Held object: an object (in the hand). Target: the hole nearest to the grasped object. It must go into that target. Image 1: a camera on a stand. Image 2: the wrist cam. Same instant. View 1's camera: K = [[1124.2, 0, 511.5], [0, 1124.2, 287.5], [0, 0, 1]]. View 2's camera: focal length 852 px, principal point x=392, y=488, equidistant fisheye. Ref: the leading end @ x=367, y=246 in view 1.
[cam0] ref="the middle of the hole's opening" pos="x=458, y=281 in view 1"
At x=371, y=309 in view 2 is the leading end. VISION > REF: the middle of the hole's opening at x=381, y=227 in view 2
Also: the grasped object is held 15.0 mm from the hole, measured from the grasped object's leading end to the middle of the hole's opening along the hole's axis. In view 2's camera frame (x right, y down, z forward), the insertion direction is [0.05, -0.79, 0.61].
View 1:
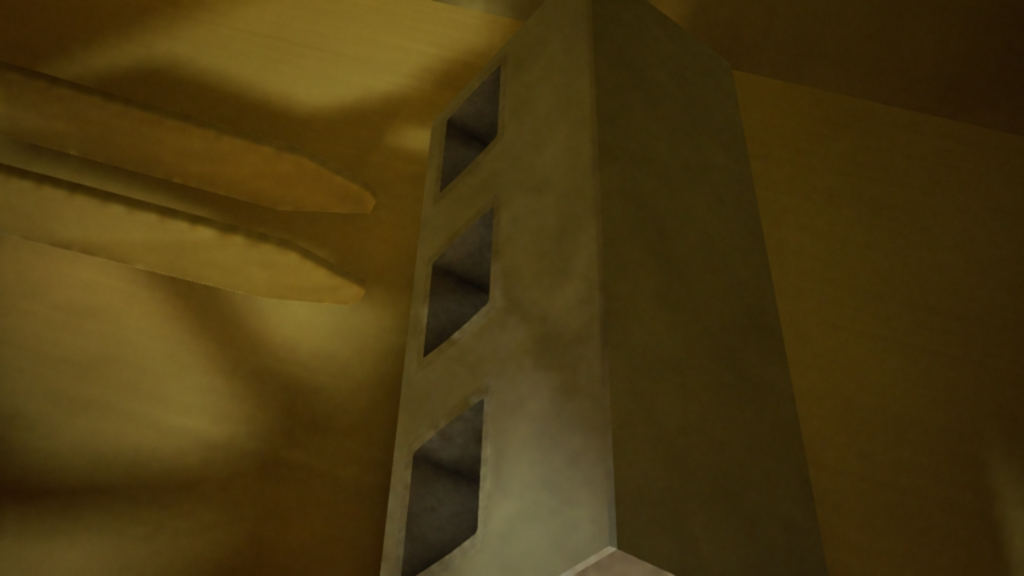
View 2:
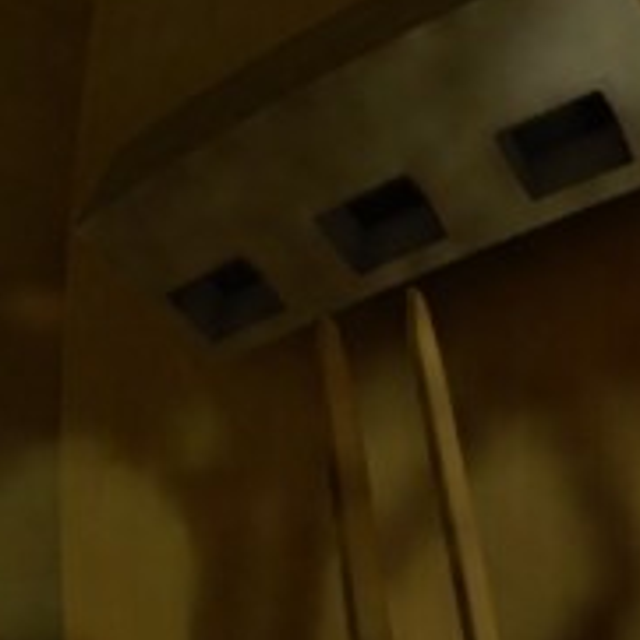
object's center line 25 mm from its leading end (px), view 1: x=241, y=212
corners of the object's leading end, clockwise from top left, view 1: x=379, y=186, x=367, y=289, x=356, y=307, x=368, y=206
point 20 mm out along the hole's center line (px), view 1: x=370, y=232
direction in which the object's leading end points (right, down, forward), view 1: [0.91, 0.24, 0.33]
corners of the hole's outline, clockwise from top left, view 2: x=310, y=218, x=407, y=171, x=451, y=236, x=357, y=277
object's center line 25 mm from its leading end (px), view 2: x=385, y=397
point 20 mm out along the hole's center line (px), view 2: x=375, y=278
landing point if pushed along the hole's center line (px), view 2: x=375, y=270
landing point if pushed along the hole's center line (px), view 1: x=430, y=280
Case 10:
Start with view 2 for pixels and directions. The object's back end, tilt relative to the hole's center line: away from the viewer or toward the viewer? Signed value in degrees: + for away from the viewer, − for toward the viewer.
9
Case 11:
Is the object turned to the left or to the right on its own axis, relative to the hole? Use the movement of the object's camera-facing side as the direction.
right
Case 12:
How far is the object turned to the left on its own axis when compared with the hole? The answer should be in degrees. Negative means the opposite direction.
-9
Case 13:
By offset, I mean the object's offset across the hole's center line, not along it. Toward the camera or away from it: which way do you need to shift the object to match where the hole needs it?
Toward
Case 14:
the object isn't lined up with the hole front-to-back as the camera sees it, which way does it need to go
forward, toward the camera
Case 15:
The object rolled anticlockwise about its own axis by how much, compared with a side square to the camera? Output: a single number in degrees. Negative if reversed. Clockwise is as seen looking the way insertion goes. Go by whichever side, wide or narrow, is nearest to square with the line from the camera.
16
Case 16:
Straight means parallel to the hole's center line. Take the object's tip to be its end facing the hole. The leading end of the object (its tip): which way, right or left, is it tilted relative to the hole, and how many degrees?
Left, 12°
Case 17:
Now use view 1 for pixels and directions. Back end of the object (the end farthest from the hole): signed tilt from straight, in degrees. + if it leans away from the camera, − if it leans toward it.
7°
